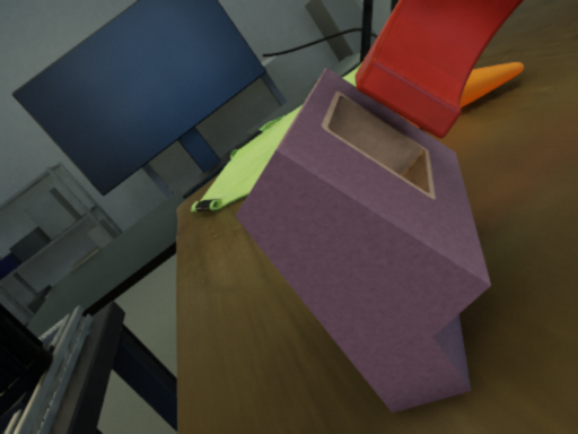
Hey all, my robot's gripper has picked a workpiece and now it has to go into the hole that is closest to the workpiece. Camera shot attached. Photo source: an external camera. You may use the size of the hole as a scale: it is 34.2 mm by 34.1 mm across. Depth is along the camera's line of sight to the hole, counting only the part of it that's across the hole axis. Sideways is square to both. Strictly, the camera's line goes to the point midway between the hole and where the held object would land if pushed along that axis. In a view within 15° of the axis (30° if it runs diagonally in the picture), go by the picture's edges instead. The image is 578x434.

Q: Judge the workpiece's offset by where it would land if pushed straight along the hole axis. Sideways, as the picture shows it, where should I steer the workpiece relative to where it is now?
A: Further right
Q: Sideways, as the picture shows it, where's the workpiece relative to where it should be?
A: Too far left
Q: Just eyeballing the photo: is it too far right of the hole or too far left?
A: It's too far left.
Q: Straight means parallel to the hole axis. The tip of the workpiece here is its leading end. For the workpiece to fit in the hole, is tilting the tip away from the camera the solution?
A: Yes
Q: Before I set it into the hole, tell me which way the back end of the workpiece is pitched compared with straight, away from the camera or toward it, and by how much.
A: Away from the camera by 8°
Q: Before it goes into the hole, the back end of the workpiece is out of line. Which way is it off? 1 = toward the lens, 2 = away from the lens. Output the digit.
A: 2
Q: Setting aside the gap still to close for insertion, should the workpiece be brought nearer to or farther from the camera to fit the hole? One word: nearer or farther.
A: nearer
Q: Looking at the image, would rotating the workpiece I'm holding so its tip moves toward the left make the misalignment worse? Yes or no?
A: No
